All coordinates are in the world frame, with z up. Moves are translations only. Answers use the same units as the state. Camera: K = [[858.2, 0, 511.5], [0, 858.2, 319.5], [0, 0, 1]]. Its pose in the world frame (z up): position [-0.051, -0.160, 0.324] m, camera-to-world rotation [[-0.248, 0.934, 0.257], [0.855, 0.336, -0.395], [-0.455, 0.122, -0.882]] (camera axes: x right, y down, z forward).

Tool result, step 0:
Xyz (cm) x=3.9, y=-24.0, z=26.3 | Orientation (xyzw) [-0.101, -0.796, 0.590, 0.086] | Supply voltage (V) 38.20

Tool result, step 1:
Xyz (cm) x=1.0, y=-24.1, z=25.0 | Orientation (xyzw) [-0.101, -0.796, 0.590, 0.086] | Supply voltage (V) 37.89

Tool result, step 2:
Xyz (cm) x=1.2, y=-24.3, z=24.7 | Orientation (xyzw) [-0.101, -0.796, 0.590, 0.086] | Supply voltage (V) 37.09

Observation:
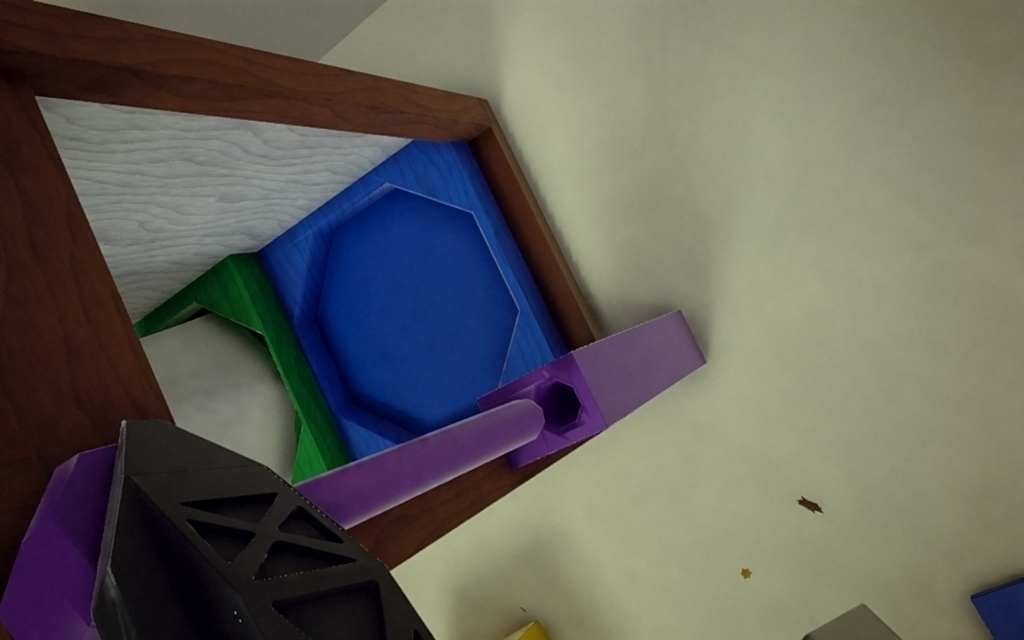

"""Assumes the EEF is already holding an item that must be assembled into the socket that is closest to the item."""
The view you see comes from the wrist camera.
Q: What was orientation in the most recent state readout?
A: [-0.101, -0.796, 0.590, 0.086]
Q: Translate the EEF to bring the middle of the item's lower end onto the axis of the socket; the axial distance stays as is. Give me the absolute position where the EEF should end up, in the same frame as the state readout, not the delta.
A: x=1.3, y=-24.3, z=24.7
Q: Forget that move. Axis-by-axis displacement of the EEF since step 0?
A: x=-2.7, y=-0.3, z=-1.6
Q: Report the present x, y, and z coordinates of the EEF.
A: x=1.2, y=-24.3, z=24.7
